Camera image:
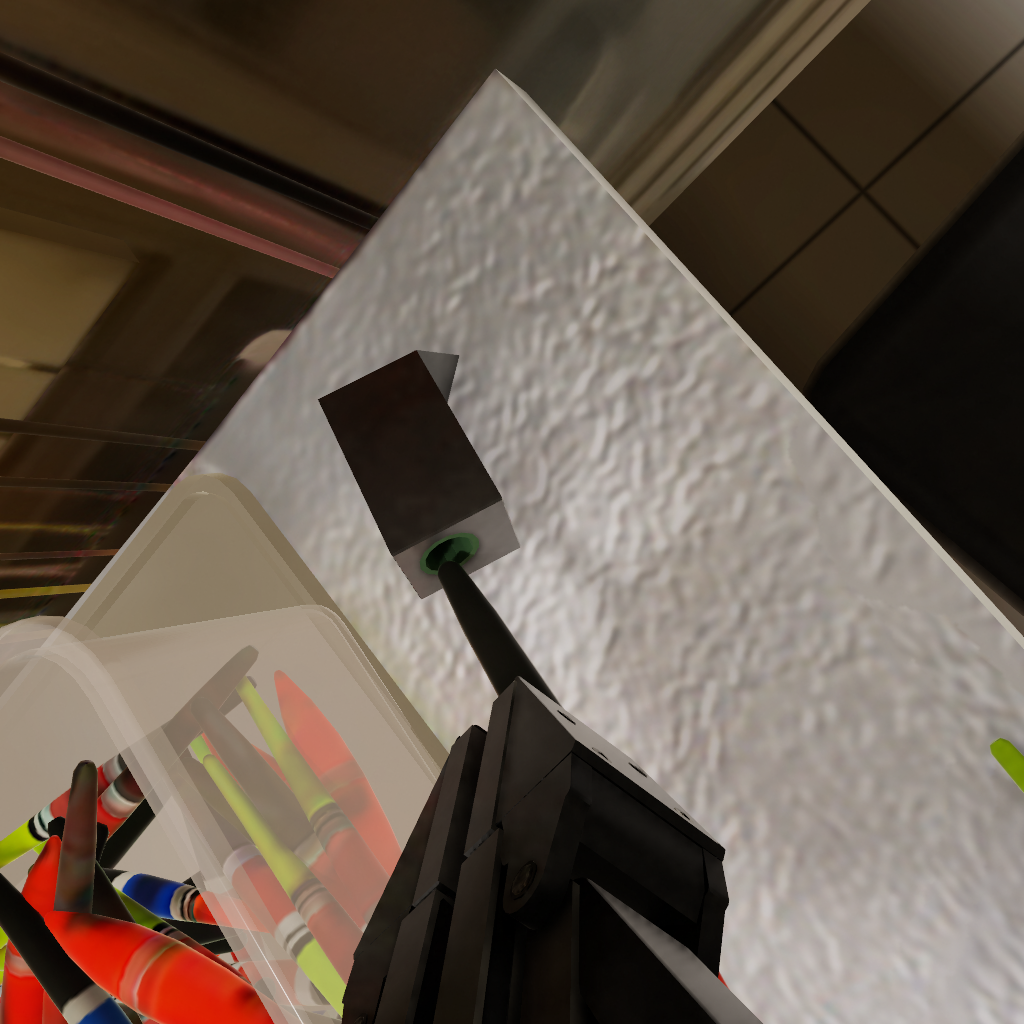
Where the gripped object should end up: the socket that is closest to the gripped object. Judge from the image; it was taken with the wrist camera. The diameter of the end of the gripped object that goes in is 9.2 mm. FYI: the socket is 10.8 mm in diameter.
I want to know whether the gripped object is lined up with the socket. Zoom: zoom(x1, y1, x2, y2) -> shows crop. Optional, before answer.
zoom(340, 530, 560, 750)
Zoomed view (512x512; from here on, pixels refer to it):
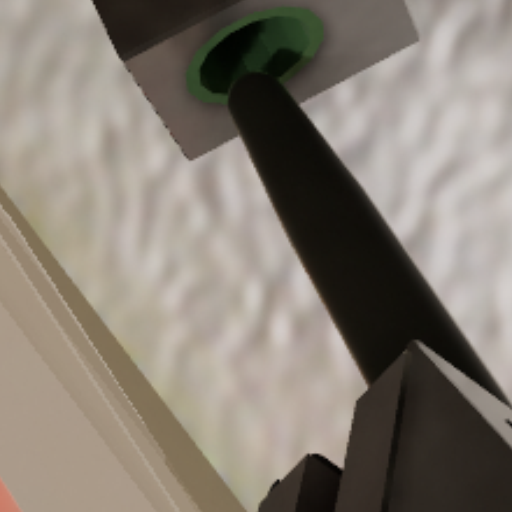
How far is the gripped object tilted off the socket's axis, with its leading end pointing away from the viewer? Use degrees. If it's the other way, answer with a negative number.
0
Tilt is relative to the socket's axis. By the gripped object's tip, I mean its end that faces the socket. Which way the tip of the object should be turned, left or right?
It should be turned to the right.
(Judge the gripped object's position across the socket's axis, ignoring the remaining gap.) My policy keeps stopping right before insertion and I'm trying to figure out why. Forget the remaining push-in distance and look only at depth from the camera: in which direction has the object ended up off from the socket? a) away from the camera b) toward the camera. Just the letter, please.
a
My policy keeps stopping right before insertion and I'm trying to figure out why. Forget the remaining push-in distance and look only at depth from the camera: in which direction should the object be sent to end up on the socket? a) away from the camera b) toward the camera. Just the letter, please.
b
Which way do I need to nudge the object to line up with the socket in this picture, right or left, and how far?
Right, 1.8 mm
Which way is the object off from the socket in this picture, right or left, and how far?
Left, 1.8 mm
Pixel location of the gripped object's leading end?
(246, 83)
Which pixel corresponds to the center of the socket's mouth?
(255, 56)
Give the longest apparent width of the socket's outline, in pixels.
123 px
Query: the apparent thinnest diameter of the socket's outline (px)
62 px
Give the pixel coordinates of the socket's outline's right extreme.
(309, 28)
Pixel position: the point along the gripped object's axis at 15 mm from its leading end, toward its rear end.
(325, 212)
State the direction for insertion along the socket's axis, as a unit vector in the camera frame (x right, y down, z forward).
[-0.43, -0.74, 0.52]
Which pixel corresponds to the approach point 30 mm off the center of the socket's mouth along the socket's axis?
(401, 338)
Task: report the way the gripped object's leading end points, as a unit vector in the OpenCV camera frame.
[-0.49, -0.70, 0.52]
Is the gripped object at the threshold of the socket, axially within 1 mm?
Yes
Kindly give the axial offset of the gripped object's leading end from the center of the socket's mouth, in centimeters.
0.08 cm
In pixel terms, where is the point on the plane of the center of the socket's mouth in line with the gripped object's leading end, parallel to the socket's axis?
(242, 76)
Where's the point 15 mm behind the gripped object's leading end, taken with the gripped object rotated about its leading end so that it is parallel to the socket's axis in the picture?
(315, 218)
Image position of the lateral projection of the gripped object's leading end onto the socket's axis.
(258, 62)
